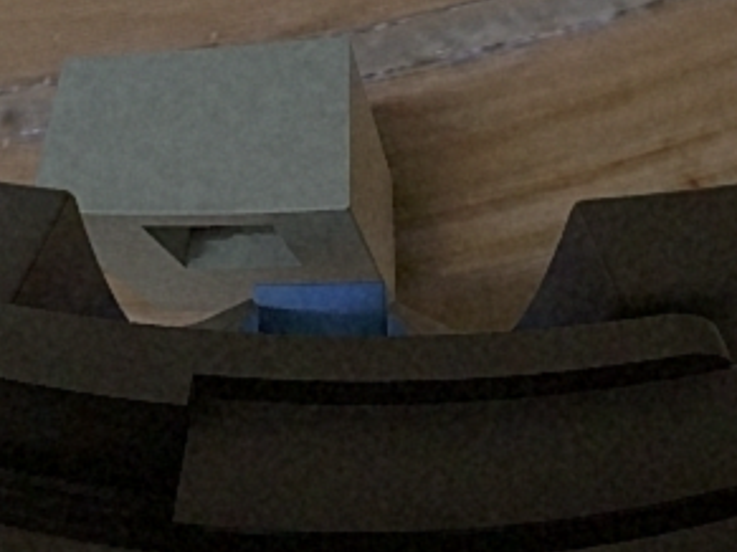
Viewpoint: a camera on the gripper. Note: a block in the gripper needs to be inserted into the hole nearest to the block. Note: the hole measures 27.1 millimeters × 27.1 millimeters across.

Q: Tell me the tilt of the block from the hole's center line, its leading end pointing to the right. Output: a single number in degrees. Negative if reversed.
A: 0.2

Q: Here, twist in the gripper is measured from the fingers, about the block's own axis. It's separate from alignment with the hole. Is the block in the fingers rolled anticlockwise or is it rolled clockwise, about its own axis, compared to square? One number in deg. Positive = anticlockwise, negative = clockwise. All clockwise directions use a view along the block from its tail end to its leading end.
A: 9.8

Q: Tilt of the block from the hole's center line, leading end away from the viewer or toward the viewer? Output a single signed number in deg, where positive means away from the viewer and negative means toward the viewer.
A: -1.9
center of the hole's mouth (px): (224, 248)
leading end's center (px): (329, 297)
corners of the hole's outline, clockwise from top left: (140, 225), (271, 224), (302, 266), (185, 267)
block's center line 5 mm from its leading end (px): (328, 320)
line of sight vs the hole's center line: 71.2 deg
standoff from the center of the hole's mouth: 9 mm
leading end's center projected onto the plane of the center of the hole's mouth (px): (329, 257)
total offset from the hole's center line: 22 mm
